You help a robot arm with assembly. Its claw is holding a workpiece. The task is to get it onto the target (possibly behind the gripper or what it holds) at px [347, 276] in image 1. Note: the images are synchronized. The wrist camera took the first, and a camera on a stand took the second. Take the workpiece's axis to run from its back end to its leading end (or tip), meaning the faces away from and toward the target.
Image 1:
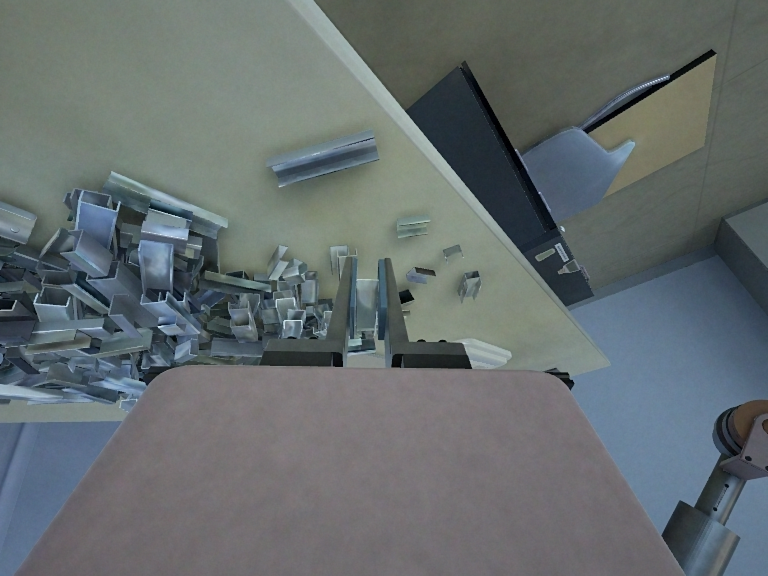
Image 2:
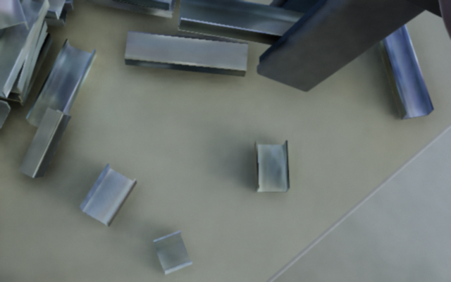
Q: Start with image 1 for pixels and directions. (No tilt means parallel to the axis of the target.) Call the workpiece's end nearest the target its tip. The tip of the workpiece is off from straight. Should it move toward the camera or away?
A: toward
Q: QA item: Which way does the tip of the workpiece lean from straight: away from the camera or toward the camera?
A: The tip leans 8° away from the camera.
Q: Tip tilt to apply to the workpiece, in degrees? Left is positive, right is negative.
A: +9°
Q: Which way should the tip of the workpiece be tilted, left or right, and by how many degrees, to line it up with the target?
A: Left, 9 degrees
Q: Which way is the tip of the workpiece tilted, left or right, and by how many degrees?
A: Right, 9 degrees
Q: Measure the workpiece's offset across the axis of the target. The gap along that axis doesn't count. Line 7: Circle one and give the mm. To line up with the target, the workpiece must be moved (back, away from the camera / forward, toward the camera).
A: Back, away from the camera, 21 mm
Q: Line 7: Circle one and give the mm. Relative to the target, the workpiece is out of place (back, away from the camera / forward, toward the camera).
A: Forward, toward the camera, 21 mm
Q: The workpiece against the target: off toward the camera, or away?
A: toward the camera
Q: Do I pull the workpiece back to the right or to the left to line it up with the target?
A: left
